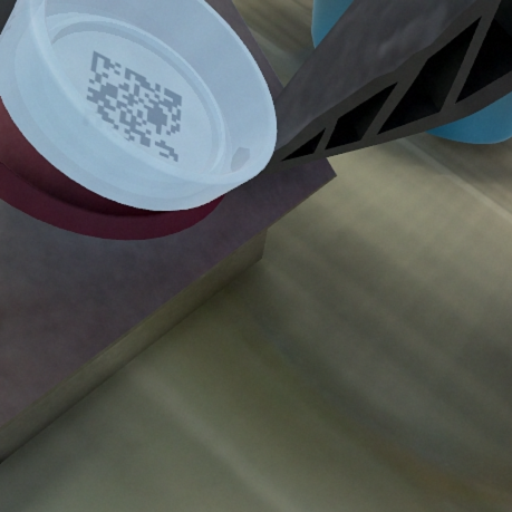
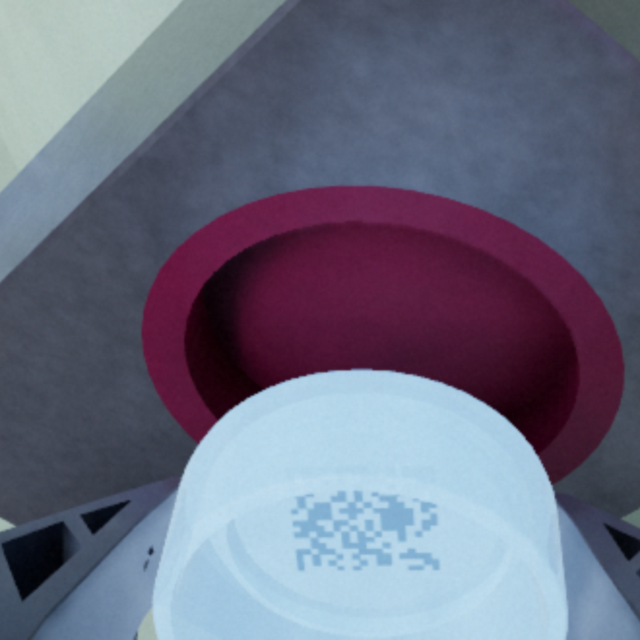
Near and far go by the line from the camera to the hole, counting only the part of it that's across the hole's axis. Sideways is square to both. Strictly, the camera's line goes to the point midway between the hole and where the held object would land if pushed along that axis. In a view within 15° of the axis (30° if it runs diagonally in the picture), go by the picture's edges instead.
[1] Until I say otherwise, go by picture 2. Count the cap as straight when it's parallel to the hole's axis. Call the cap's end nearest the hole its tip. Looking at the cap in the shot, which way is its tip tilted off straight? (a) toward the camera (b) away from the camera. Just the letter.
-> b
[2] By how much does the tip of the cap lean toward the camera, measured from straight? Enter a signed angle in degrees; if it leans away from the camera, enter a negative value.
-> -7°
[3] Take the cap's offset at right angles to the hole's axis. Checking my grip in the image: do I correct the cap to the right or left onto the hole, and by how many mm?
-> Left, 1 mm
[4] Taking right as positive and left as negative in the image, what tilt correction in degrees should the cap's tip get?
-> 3°
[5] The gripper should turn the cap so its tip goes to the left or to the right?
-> So the tip goes to the right.
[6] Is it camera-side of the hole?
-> No.
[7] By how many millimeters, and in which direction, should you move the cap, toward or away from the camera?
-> 5 mm toward the camera
